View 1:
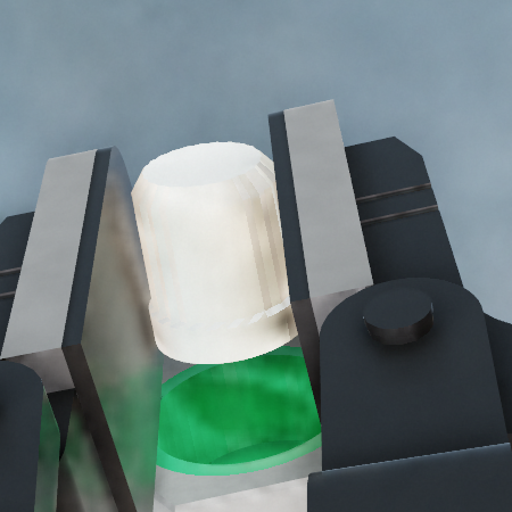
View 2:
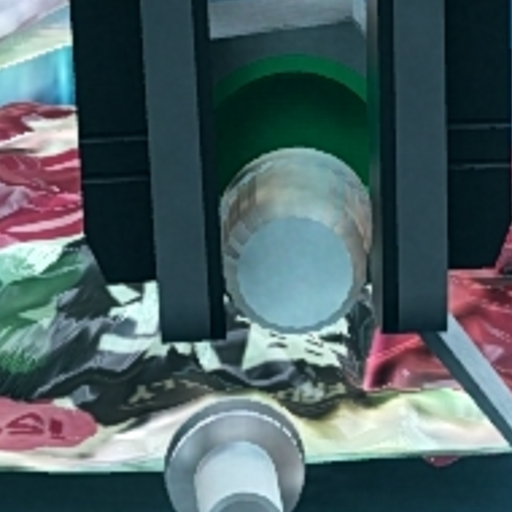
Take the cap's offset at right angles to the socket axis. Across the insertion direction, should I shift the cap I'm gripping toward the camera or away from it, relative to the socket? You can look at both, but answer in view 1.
I should shift it toward the camera.
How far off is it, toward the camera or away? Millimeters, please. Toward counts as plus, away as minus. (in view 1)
-4.2 mm
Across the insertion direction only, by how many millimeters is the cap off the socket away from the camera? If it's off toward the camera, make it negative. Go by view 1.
+4.2 mm
